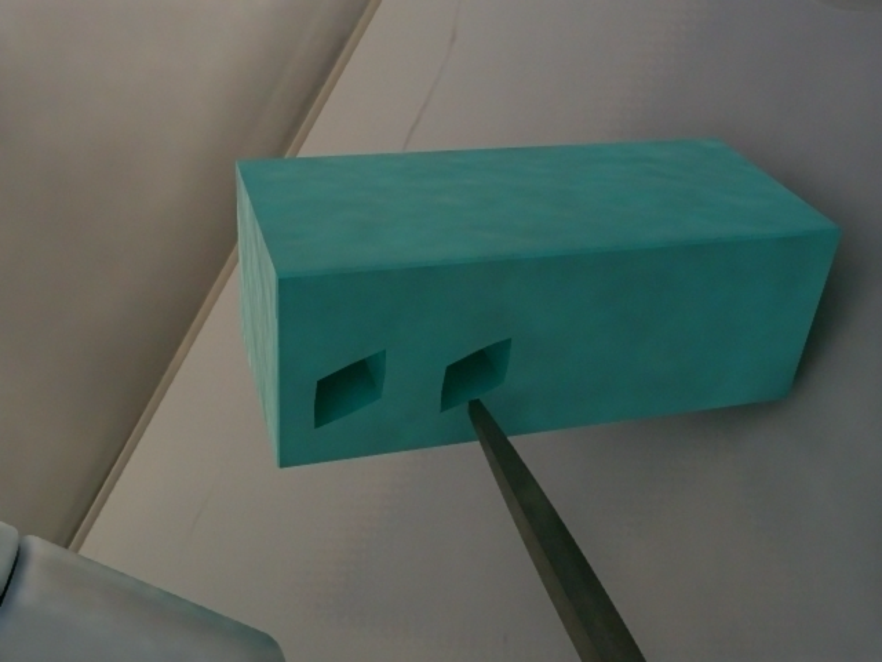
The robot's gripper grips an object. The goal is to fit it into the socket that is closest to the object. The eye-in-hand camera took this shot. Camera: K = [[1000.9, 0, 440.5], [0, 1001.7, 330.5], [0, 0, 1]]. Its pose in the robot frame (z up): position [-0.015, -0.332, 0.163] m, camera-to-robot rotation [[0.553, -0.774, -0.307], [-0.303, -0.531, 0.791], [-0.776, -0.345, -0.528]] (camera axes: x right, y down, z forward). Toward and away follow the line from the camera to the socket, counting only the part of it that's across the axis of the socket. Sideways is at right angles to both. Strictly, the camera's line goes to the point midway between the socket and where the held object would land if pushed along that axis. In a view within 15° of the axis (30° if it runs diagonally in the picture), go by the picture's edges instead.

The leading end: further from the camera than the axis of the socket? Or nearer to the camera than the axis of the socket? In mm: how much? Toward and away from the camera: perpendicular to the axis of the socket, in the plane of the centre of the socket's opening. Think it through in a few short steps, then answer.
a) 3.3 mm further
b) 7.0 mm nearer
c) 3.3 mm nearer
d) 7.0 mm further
Leading end at (471, 403), socket at (475, 374)
Gap along the axis ≈ 0.9 mm
Pushed straight in, it lands at (469, 399)
Its miss has a component of 18.2 px further from the camera
Scale that way ≈ 5.59 px/mm
Offset = 18.2 / 5.59 = 3.3 mm
Final answer: a

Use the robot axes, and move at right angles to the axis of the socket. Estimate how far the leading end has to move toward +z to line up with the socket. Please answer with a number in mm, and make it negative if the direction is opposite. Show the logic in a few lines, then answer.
Move to the right ≈ 2.3 mm, along [0.86, 0.00, -0.50]
Move further from the camera ≈ -3.3 mm, along [-0.50, 0.00, -0.86]
z: 2.3 × -0.5 + -3.3 × -0.86 = 1.7 mm
Final answer: +1.7

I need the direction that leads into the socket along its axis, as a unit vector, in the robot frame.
[0.00, 1.00, 0.00]

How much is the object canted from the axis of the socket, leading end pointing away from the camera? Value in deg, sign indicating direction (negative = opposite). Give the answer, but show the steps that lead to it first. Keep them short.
If it were straight, the object would be seen about 42° from end-on
It's seen about 47° from end-on
Its rear end leans 47 - 42 = 5° further from the camera, so its leading end points nearer to the camera
Final answer: -5

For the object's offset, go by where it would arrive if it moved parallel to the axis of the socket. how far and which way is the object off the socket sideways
2.3 mm left

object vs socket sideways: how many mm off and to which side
2.3 mm, left

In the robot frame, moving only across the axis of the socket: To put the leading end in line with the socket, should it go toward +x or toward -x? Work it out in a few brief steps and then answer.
Move to the right ≈ 2.3 mm, along [0.86, 0.00, -0.50]
Move further from the camera ≈ -3.3 mm, along [-0.50, 0.00, -0.86]
x: 2.3 × 0.86 + -3.3 × -0.5 = 3.6 mm
Final answer: +x

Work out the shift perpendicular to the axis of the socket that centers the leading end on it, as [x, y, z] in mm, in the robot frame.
[3.6, 0.0, 1.6]
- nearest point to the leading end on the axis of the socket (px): (477, 378)
